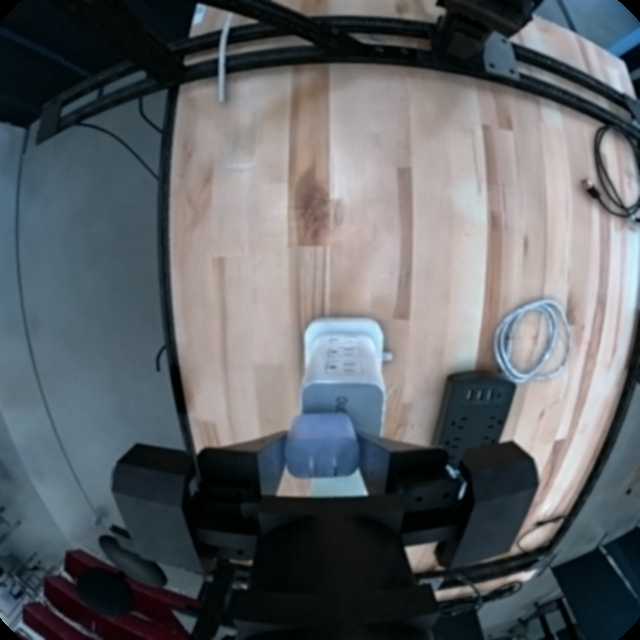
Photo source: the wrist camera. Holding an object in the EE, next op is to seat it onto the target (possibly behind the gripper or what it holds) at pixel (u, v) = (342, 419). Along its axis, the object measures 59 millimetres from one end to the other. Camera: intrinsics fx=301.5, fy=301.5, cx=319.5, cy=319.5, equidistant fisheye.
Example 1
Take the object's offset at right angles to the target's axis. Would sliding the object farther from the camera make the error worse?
Yes

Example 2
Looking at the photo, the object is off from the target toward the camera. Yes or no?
No

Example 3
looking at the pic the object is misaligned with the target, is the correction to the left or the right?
to the right

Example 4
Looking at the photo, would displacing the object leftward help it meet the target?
No

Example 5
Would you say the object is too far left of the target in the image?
Yes

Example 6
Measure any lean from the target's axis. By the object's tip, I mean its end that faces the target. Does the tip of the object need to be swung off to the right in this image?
Yes.

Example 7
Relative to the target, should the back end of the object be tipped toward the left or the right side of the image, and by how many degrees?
Toward the left side, 5 degrees

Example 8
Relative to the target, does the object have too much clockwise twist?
No.

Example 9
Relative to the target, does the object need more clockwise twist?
Yes.

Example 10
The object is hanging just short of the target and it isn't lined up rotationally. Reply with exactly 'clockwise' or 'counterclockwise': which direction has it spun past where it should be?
counterclockwise

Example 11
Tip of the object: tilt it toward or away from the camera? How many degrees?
Toward, 11°

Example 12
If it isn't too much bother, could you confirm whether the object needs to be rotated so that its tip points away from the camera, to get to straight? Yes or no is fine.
No

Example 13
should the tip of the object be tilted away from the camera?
no
